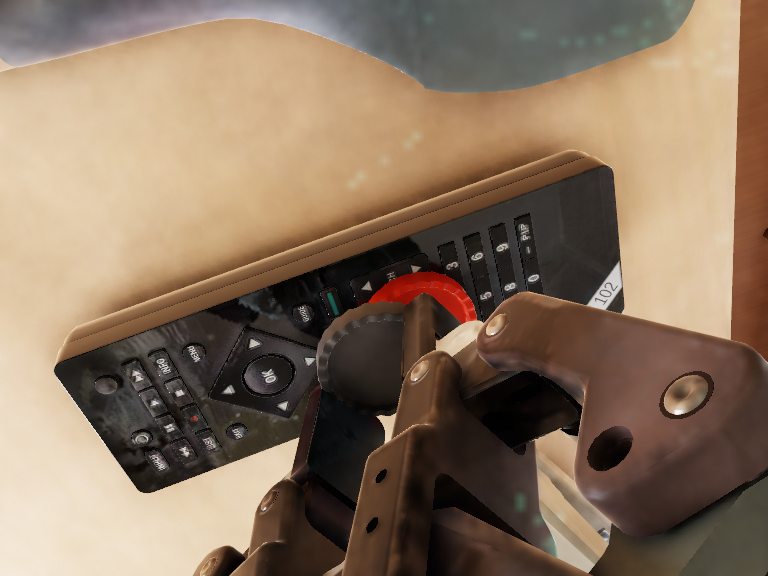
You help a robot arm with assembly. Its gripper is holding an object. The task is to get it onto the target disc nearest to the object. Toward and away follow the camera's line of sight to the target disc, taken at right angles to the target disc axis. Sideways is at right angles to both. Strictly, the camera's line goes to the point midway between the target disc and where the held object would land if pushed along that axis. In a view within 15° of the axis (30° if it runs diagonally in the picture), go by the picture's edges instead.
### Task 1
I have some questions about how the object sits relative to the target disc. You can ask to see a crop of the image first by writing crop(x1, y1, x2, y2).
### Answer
crop(150, 140, 540, 530)
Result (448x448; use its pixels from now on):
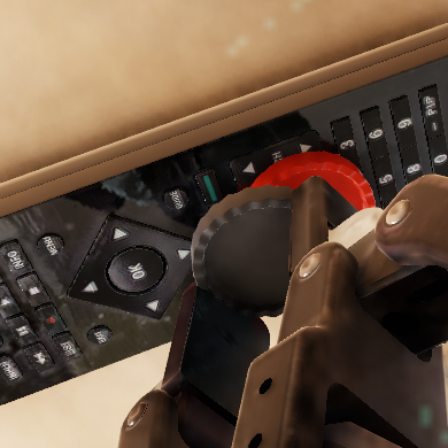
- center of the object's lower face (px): (264, 245)
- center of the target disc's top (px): (311, 221)
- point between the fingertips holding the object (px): (279, 258)
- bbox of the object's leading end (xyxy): [191, 183, 335, 300]
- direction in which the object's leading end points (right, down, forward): [-0.12, -0.53, 0.84]
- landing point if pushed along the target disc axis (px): (253, 217)
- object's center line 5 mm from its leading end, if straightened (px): (269, 258)
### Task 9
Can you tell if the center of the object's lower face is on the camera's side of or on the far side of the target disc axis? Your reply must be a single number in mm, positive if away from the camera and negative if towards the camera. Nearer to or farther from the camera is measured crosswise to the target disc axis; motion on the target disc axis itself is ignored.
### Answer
-8
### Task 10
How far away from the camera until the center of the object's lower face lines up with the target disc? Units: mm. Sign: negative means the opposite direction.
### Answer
8
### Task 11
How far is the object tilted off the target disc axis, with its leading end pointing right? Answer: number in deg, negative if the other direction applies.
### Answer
7
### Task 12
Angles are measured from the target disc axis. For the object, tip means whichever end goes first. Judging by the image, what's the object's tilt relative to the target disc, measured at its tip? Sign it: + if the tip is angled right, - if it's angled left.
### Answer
7°
